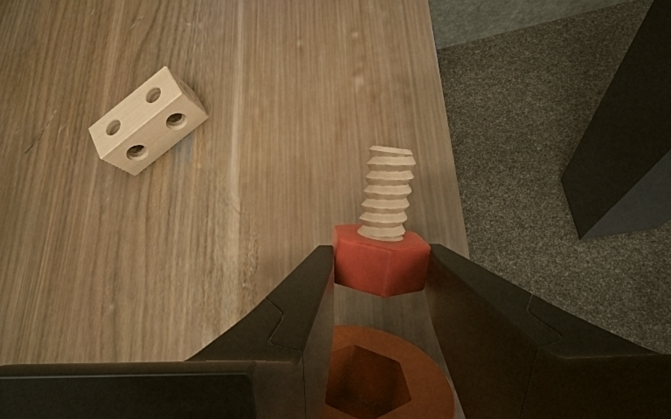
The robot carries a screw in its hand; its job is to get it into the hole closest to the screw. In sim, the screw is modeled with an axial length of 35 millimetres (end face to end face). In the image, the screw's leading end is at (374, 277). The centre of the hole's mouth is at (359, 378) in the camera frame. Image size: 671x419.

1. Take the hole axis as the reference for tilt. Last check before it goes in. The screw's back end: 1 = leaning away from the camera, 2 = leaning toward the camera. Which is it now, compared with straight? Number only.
1
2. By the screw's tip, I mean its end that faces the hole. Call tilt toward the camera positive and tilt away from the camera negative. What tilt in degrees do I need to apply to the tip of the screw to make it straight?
-6°
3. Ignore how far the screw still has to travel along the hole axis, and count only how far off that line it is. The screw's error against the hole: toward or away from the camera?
Toward
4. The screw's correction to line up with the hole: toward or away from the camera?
Away
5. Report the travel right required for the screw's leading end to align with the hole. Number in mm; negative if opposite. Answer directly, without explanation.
0
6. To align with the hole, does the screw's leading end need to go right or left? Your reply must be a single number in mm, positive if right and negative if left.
0
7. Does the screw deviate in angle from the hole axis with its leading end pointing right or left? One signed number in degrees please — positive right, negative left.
0
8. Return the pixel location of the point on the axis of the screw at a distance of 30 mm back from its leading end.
(390, 168)
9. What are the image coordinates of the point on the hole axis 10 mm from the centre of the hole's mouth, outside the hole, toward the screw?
(363, 350)
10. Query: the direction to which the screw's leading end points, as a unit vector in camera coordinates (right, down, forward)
[-0.12, 0.97, 0.19]
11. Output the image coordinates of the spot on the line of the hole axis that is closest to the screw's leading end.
(374, 275)
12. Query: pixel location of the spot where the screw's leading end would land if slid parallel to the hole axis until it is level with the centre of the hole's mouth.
(358, 382)
